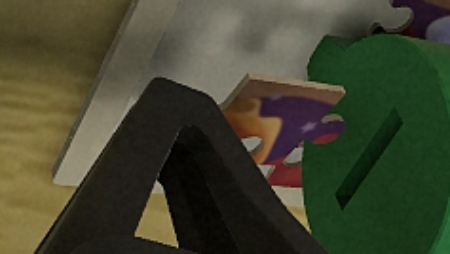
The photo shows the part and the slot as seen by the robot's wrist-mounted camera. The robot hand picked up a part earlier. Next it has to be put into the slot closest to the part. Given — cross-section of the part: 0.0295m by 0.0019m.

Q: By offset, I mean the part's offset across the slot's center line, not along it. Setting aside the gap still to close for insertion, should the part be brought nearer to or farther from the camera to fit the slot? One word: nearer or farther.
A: nearer

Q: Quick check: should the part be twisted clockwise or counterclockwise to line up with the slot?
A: counterclockwise

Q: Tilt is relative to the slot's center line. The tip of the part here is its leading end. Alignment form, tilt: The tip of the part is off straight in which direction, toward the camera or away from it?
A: The tip is off straight by 11° away from the camera.

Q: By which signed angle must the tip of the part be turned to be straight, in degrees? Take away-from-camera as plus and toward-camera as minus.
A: -11°

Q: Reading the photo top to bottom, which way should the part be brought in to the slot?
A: Toward the bottom

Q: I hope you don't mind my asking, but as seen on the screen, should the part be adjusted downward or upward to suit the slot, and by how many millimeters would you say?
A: Downward, 7 mm

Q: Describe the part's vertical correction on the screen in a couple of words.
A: Move it down
